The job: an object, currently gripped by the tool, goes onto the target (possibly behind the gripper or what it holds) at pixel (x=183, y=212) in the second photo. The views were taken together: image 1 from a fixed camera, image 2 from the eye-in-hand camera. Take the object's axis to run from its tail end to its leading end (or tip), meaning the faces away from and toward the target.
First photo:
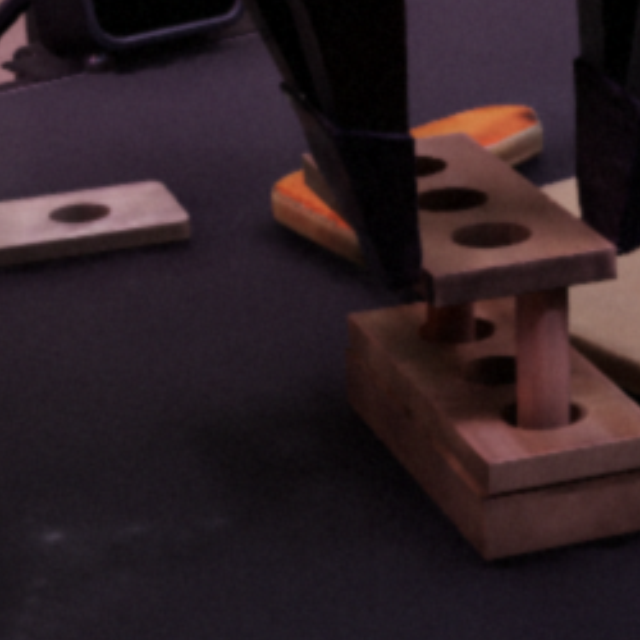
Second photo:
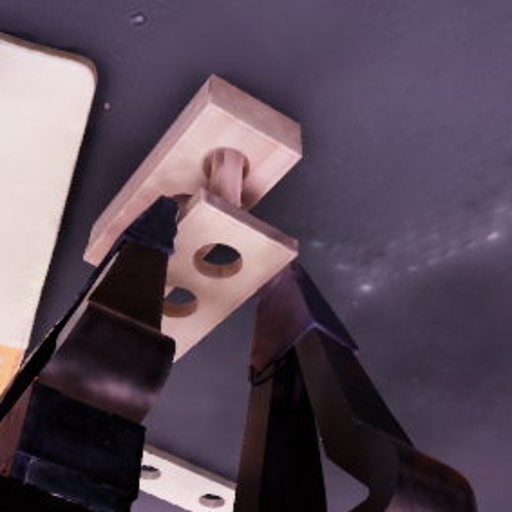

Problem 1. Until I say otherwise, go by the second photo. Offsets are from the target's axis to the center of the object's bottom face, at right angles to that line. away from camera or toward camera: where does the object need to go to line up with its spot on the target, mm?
toward camera, 9 mm
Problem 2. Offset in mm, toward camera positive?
-9 mm
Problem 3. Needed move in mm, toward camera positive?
9 mm
